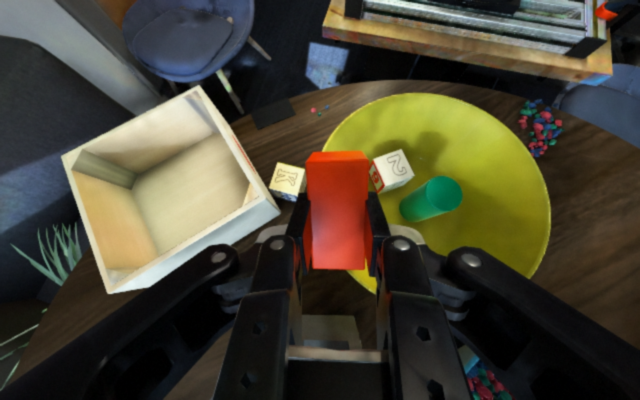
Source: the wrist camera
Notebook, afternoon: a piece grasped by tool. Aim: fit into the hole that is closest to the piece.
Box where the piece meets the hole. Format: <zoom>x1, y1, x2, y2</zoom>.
<zoom>130, 50, 480, 400</zoom>
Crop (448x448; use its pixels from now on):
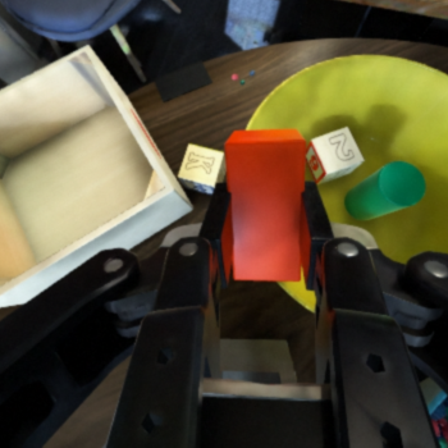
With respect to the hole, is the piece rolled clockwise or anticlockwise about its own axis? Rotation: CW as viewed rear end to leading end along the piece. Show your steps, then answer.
Across its leading end, its midline runs from [236, 261] to [297, 262]
Matched to the hole, that would run from [236, 262] to [297, 260]
So it's rolled about 4° clockwise
=> Clockwise
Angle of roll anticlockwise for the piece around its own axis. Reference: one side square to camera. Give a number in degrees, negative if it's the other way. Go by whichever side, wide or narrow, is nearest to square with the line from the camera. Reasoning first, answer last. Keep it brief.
Across its leading end, its midline runs from [236, 261] to [297, 262]
Square to the camera, that would run from [236, 261] to [297, 261]
So it's rolled about 0°
=> 0
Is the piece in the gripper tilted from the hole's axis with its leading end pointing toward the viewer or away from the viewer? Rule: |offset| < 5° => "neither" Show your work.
If it were straight, the piece would be seen about 78° from end-on
It's seen about 55° from end-on
Its rear end leans 78 - 55 = 23° toward the viewer, so its leading end points away from the viewer
=> Away
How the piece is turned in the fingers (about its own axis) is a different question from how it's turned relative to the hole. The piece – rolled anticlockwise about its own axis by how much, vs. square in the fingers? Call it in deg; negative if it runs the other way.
-1
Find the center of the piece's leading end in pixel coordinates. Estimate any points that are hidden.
[266, 261]
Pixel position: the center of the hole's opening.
[250, 391]
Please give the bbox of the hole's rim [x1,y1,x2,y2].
[213, 370, 287, 418]
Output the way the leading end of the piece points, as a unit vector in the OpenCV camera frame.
[0.04, 0.93, 0.35]
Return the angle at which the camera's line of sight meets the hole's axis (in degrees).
56°
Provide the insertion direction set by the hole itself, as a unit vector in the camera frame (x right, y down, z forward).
[-0.01, 1.00, -0.04]
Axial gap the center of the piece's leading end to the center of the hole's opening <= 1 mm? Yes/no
No
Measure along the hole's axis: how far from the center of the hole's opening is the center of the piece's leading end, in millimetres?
60.1 mm
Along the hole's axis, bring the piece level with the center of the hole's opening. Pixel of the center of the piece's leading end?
[266, 392]
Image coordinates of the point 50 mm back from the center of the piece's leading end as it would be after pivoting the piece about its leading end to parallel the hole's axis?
[266, 157]
